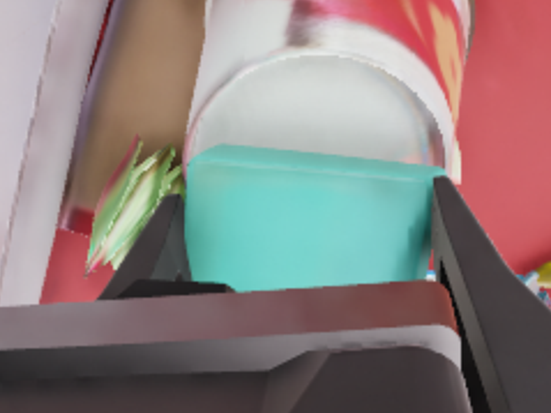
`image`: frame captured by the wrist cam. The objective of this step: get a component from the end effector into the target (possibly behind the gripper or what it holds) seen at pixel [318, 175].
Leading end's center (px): [317, 243]
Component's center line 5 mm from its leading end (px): [317, 256]
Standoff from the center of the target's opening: 3 mm
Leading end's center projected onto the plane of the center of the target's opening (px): [317, 235]
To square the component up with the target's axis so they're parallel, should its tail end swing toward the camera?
No
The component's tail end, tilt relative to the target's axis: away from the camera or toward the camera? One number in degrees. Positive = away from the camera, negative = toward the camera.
-7
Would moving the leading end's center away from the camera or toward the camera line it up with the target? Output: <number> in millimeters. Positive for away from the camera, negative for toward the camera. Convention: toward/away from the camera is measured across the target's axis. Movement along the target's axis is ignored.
-14
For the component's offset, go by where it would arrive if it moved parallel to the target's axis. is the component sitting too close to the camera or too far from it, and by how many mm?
too far from the camera, 14 mm
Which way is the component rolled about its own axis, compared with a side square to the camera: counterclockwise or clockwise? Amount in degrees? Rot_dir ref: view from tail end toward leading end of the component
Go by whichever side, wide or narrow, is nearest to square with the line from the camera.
5° clockwise
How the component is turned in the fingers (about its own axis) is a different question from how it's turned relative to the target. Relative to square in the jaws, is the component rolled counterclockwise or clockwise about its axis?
Clockwise
